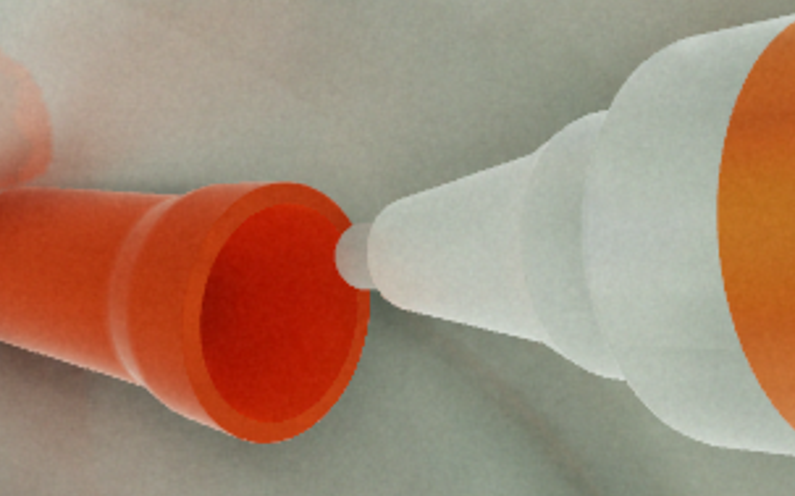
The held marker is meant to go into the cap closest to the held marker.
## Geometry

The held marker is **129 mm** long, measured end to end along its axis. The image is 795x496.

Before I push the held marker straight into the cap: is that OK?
Not yet. Swing the held marker's tail end 6° down in the image and 12° away from the camera, pivoting on its leading end. Shift the held marker 4 mm down in the image and 2 mm toward the camera. Then guide it straight in.
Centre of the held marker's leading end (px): (353, 256)
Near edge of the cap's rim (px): (201, 301)
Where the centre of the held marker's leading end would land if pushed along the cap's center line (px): (320, 252)
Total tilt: 13°
